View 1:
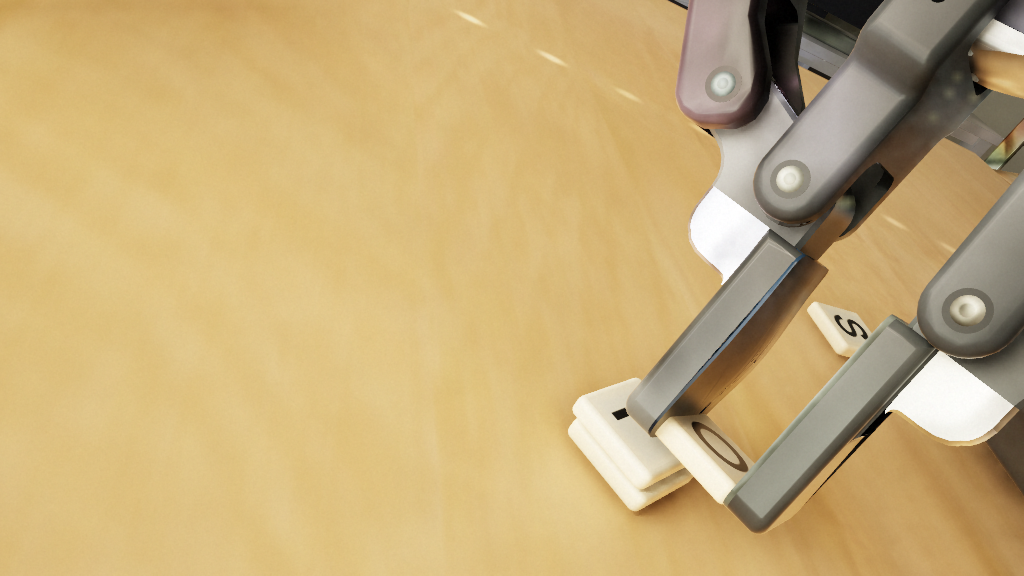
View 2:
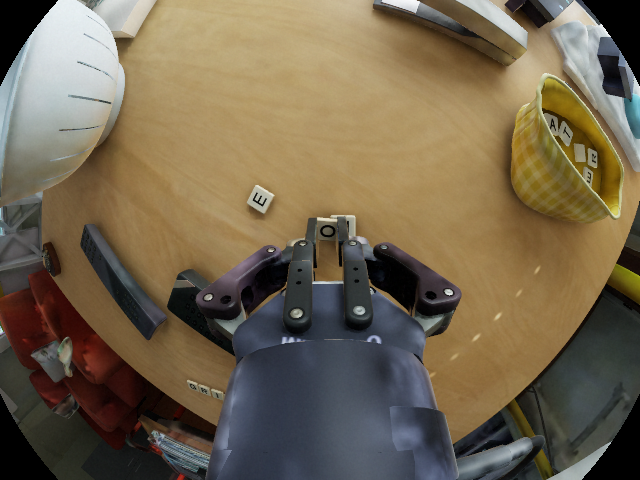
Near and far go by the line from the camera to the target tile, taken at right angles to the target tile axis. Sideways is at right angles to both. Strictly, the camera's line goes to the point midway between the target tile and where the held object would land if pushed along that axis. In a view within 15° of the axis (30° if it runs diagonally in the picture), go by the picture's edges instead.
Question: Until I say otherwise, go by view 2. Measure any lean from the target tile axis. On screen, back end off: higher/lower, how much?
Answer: Lower, 16°

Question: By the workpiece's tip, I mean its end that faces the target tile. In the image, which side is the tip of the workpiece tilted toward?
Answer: Left

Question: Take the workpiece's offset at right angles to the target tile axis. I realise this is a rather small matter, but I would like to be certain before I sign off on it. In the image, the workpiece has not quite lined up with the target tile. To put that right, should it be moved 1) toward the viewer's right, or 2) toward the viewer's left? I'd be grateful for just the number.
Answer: 1

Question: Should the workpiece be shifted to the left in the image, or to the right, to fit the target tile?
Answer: It should be shifted to the right.

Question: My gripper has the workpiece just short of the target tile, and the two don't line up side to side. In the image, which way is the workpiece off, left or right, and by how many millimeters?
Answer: Left, 12 mm

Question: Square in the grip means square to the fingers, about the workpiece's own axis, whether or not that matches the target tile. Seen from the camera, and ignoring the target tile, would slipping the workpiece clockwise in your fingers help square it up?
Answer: No

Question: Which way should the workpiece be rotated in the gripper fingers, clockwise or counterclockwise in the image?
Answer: Counterclockwise

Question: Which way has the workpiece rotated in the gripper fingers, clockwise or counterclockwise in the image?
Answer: Clockwise

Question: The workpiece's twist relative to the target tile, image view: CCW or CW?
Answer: CW
